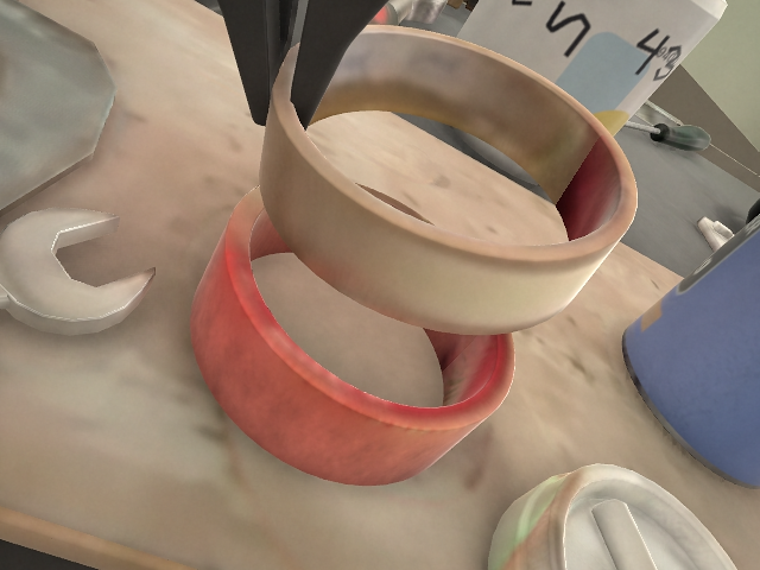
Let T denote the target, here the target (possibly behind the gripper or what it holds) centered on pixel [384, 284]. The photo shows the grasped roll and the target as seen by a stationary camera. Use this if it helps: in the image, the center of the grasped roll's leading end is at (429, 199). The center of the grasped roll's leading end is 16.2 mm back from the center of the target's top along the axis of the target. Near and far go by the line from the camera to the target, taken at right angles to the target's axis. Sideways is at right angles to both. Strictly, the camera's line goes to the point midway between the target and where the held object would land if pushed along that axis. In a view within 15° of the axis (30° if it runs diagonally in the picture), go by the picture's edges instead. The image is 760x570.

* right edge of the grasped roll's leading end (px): (582, 281)
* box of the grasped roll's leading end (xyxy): [259, 102, 585, 337]
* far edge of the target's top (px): (430, 219)
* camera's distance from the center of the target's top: 14.1 cm
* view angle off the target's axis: 54°
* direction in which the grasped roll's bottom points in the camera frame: [-0.26, 0.65, 0.71]
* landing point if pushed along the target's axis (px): (396, 244)

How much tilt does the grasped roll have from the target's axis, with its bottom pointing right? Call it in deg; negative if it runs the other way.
10

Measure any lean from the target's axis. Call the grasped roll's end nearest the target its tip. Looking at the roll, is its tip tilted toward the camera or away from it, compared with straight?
away

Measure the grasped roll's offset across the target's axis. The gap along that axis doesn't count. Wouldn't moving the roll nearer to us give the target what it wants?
Yes
